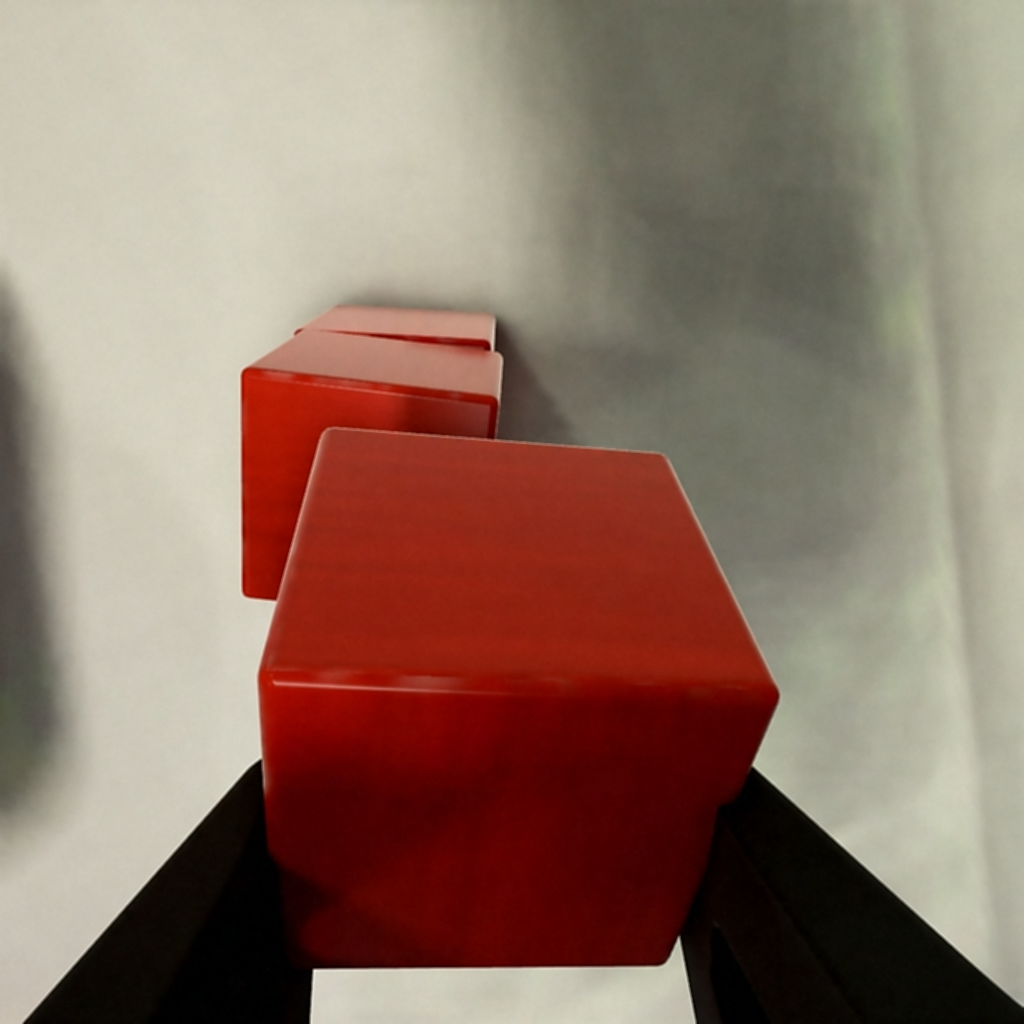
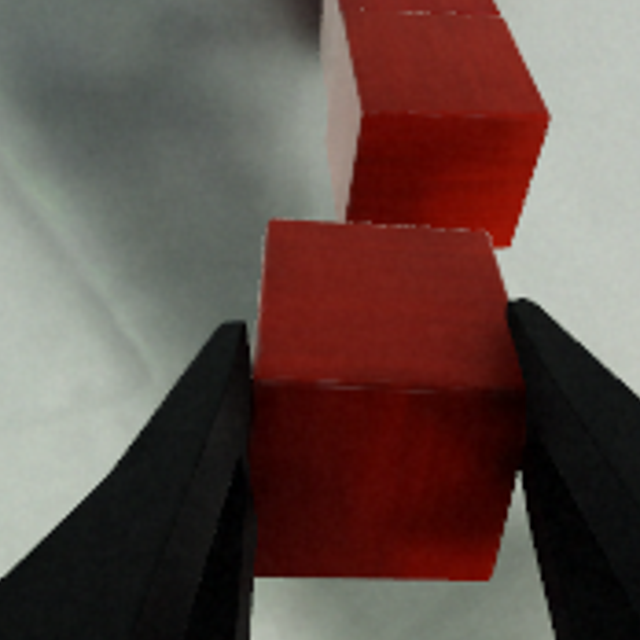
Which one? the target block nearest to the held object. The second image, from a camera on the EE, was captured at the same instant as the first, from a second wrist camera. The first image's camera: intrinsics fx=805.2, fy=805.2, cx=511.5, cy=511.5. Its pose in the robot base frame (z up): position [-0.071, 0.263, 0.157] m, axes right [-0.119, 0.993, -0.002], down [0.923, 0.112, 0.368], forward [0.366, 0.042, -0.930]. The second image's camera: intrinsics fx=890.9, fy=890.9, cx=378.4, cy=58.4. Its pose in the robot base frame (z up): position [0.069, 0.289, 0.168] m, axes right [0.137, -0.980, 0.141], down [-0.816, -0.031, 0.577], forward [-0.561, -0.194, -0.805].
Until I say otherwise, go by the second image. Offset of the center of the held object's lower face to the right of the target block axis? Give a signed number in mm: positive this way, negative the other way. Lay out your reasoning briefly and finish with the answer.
Leading end at [367, 311], target block at [443, 188]
Gap along the axis ≈ 22.8 mm
Pushed straight on, it lands at [349, 201]
Its miss has a component of 94.7 px to the left
Scale that way ≈ 5.96 px/mm
Offset = 94.7 / 5.96 = 15.9 mm
=> -15.9
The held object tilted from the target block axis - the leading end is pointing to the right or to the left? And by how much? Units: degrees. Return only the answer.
Right, 2 degrees
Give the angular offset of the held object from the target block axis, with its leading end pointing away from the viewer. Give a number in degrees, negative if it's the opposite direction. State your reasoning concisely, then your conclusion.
Leading end at [367, 311]
30 mm back along its center line: [381, 483]
If it were straight, that would be at [400, 513]
The difference has a component of 28.0 px toward the viewer
At about 4.42 px/mm, that's 28.0 / 4.42 = 6.3 mm
Its back end leans asin(6.3 / 30) = 12° that way, so its leading end points away from the viewer
=> 12
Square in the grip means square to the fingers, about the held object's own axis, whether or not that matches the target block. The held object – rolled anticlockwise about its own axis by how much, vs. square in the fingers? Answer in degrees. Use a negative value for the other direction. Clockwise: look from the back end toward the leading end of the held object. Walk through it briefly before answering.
Across its leading end, its midline runs from [258, 306] to [473, 316]
Square in the fingers, that would run from [259, 320] to [474, 302]
So it's rolled about 9° clockwise
=> -9
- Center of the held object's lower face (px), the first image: [481, 574]
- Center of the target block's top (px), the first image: [363, 504]
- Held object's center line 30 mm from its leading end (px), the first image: [500, 839]
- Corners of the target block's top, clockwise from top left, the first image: [237, 366], [501, 397], [474, 626], [238, 601]
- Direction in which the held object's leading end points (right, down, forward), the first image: [-0.07, -0.55, 0.83]
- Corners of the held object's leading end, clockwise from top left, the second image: [266, 214], [490, 227], [456, 397], [252, 389]
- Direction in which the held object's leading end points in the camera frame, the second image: [-0.07, -0.41, 0.91]
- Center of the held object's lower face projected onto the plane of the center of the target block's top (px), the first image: [488, 495]
